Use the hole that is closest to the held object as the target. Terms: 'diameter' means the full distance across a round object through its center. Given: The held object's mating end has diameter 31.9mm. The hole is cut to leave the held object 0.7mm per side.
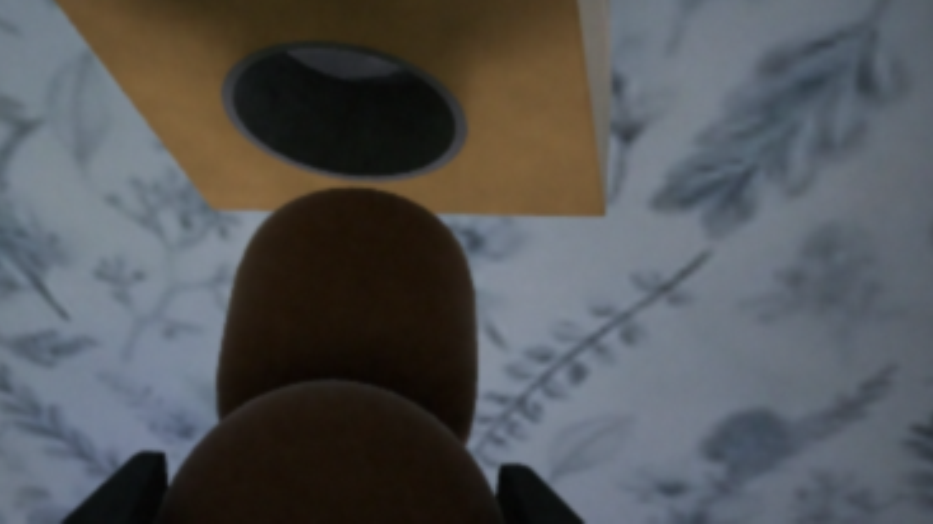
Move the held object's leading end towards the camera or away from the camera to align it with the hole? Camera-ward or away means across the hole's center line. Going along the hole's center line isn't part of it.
towards
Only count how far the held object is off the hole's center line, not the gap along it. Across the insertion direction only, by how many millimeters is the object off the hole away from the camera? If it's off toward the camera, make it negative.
+1 mm
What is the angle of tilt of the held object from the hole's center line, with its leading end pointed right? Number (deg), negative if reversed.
-3
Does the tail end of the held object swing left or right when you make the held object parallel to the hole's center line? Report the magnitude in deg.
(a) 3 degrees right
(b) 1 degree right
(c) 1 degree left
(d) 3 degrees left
d
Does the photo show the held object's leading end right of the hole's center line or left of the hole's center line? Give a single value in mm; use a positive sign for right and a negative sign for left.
6
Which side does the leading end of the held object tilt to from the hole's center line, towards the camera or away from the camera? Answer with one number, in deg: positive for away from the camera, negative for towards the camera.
28
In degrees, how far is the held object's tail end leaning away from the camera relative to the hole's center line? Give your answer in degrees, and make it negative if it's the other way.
-28
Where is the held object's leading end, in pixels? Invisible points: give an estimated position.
[356, 273]
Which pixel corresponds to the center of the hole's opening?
[342, 118]
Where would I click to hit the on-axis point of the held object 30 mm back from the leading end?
[341, 440]
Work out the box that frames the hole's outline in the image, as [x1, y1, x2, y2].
[232, 48, 455, 176]
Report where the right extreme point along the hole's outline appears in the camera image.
[454, 139]
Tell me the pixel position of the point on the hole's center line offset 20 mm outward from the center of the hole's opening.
[318, 238]
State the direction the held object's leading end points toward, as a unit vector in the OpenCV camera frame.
[0.08, -0.53, 0.85]
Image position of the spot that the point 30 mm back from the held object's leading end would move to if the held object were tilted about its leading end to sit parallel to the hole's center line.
[316, 495]
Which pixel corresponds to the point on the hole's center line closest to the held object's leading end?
[313, 261]
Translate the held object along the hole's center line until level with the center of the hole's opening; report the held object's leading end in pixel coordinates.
[381, 130]
